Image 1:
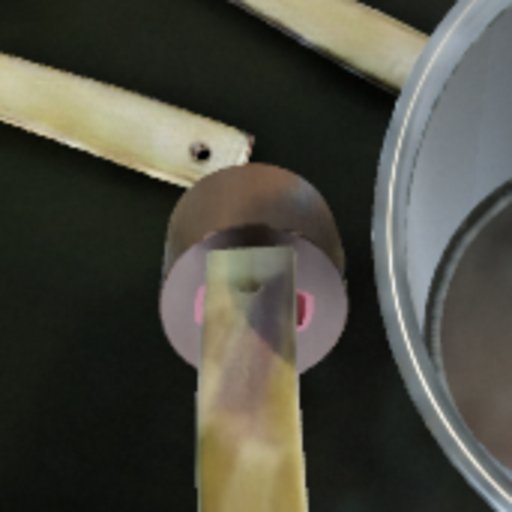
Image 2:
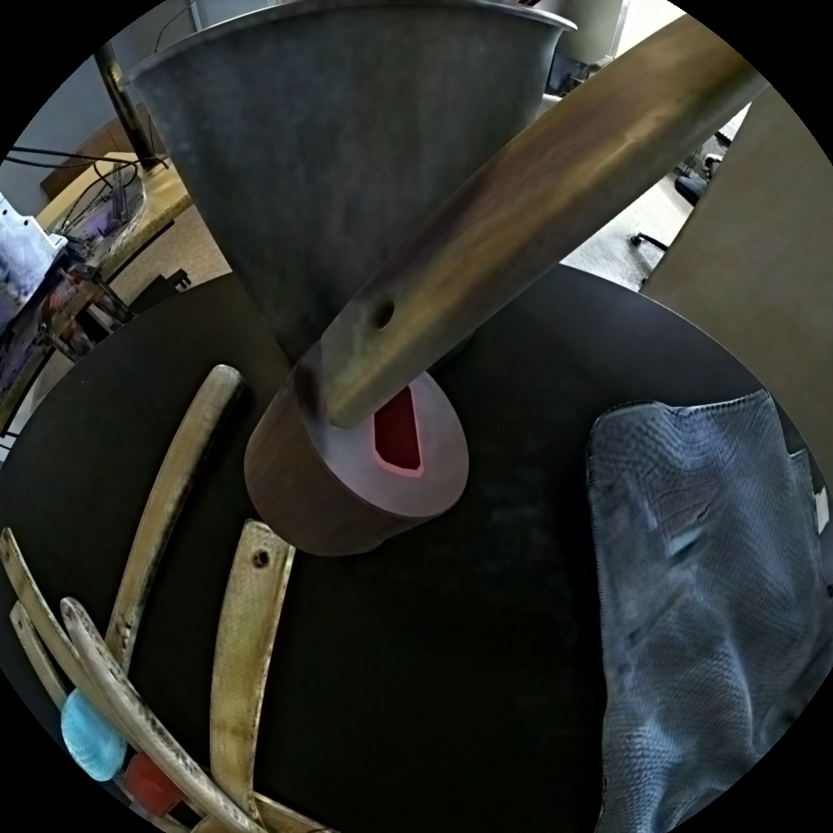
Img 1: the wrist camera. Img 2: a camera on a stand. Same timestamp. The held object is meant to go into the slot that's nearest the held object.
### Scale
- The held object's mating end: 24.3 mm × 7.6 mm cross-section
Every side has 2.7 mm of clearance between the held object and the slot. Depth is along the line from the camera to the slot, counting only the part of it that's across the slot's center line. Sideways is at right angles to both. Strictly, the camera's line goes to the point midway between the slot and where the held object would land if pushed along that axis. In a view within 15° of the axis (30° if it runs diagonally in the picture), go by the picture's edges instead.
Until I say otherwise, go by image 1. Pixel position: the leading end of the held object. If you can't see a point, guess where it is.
(251,255)
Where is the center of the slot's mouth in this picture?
(254,309)
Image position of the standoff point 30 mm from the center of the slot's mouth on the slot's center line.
(256,372)
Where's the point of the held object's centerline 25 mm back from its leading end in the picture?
(252,305)
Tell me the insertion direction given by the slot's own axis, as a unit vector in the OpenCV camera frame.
[-0.04, -0.52, 0.86]
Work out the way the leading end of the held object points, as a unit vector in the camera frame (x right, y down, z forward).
[-0.03, -0.51, 0.86]
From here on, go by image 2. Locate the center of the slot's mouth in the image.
(395,414)
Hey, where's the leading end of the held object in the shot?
(334,382)
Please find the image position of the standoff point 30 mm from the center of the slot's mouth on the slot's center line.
(485,338)
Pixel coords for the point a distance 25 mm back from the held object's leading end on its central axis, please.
(411,296)
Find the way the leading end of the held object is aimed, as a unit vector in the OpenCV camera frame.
[-0.64, 0.50, 0.58]
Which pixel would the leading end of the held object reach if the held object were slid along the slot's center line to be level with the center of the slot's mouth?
(322,395)
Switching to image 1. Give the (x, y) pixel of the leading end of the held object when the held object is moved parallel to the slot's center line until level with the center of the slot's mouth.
(251,246)
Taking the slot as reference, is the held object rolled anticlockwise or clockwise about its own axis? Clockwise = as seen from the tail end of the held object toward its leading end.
Anticlockwise
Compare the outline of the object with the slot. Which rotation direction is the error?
Counterclockwise
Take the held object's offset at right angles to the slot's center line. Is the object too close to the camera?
Yes.
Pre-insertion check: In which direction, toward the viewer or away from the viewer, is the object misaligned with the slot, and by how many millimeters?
Toward the viewer, 20.2 mm
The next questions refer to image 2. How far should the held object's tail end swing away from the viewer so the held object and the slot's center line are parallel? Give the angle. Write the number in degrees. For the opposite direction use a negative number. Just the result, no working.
0
